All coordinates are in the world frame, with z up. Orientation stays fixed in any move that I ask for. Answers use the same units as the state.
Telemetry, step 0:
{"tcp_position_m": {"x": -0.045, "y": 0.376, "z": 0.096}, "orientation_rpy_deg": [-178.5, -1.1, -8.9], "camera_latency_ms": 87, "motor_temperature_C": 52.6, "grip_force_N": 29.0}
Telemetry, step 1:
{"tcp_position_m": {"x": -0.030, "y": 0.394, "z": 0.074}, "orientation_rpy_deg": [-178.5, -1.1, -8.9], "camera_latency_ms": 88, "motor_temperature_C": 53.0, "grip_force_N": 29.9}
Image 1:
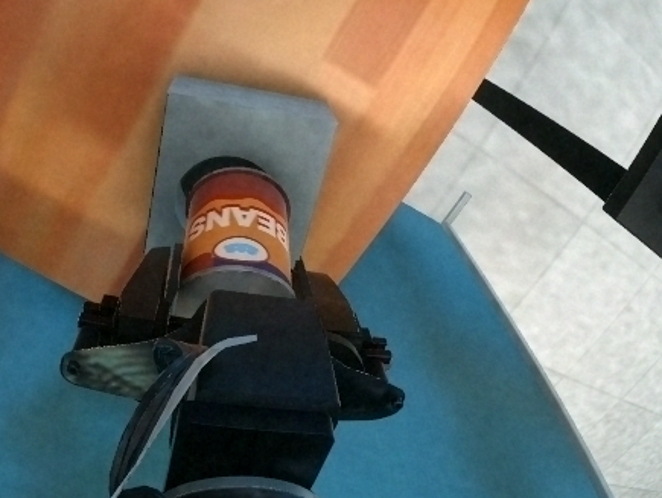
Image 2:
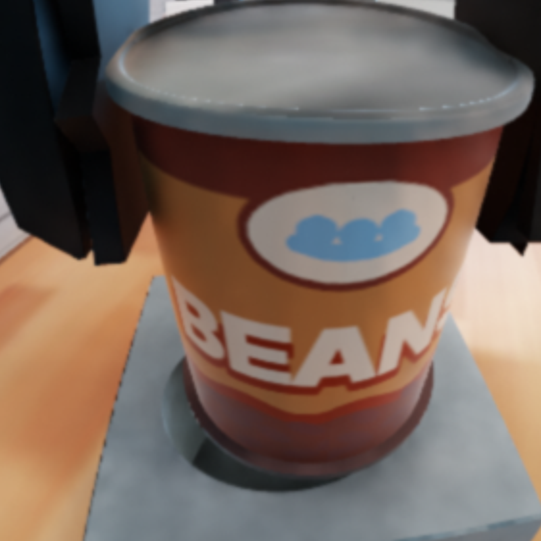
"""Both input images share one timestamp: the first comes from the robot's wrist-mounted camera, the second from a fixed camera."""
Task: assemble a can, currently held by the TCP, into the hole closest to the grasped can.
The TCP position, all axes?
{"x": -0.030, "y": 0.394, "z": 0.074}

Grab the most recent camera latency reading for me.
88 ms

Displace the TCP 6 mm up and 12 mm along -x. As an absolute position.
{"x": -0.042, "y": 0.394, "z": 0.080}

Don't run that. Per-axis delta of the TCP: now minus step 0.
{"x": 0.015, "y": 0.018, "z": -0.022}
